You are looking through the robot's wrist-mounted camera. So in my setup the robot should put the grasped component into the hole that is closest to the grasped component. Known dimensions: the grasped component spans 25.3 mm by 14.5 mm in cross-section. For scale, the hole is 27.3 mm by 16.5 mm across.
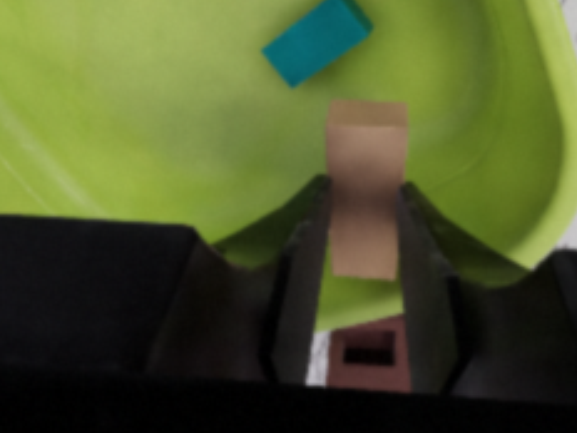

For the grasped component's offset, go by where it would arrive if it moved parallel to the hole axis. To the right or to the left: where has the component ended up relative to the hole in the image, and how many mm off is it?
To the left, 3 mm
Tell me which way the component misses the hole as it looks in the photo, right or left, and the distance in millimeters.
Left, 3 millimeters
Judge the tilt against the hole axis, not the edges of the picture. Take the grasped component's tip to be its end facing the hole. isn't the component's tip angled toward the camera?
yes
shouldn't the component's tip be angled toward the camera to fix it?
no
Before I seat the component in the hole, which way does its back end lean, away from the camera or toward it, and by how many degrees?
Away from the camera, by 8 degrees.
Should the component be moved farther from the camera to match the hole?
No
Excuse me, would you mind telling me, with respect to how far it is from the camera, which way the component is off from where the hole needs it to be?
Too far from the camera
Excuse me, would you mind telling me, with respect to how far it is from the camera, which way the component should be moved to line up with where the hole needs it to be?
Nearer the camera
